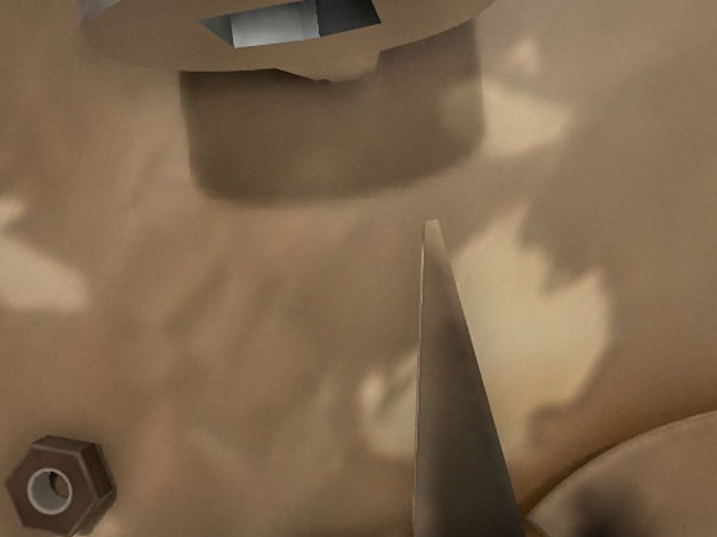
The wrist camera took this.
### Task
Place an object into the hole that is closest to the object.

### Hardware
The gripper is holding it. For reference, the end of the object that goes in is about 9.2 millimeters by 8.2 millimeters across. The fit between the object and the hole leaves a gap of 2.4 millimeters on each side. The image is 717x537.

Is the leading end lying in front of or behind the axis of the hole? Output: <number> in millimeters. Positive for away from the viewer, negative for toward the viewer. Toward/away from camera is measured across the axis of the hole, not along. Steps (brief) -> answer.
Leading end at (429, 219), hole at (295, 23)
Gap along the axis ≈ 18.2 mm
Pushed straight in, it lands at (403, 7)
Its miss has a component of 0.2 px toward the viewer
Scale that way ≈ 2.98 px/mm
Offset = 0.2 / 2.98 = 0.1 mm
=> -0.1
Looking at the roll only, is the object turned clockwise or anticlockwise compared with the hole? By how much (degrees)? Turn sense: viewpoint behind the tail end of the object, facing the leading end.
Clockwise, 5°
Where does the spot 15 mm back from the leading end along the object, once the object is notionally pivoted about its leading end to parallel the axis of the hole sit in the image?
(449, 389)
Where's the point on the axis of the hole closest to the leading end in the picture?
(322, 233)
